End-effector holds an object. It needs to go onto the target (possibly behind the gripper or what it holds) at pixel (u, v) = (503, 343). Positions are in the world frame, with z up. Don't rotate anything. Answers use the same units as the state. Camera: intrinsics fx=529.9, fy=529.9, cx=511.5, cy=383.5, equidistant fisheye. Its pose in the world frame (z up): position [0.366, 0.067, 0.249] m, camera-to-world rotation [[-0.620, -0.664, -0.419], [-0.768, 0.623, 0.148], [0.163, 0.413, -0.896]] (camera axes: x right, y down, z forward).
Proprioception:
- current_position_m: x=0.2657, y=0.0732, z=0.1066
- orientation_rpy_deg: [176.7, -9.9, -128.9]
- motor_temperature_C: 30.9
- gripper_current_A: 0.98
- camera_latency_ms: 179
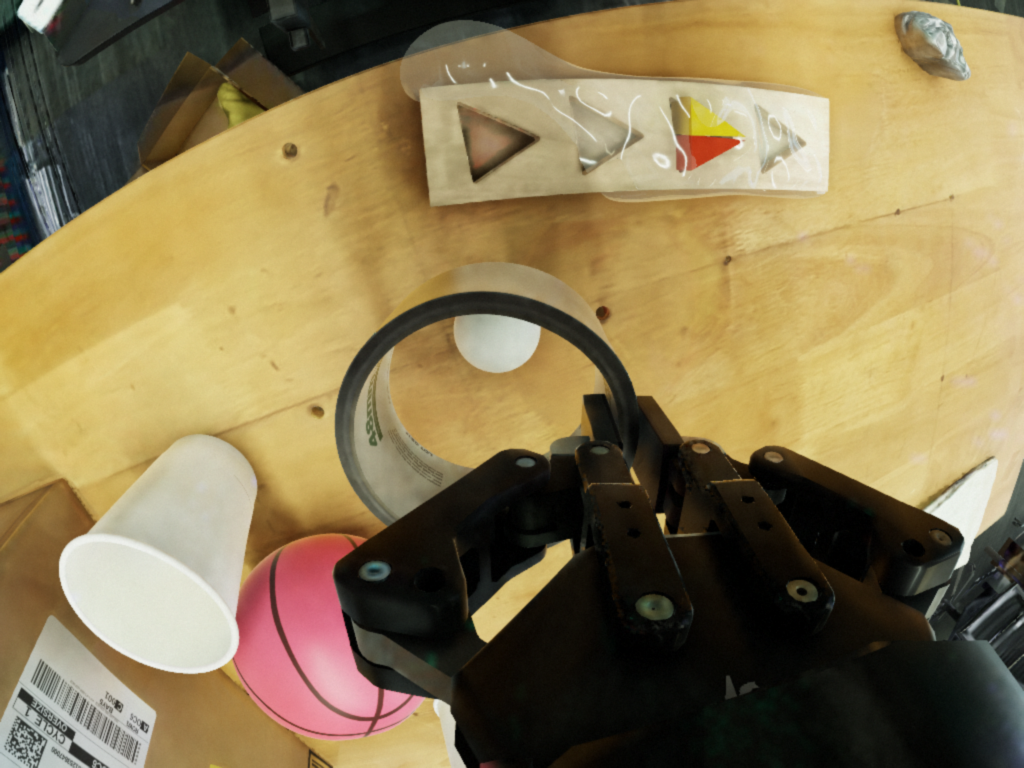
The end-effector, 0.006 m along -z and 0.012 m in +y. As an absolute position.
x=0.2657, y=0.0852, z=0.1006
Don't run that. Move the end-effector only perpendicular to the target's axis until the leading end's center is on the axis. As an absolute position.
x=0.2619, y=0.0639, z=0.1066
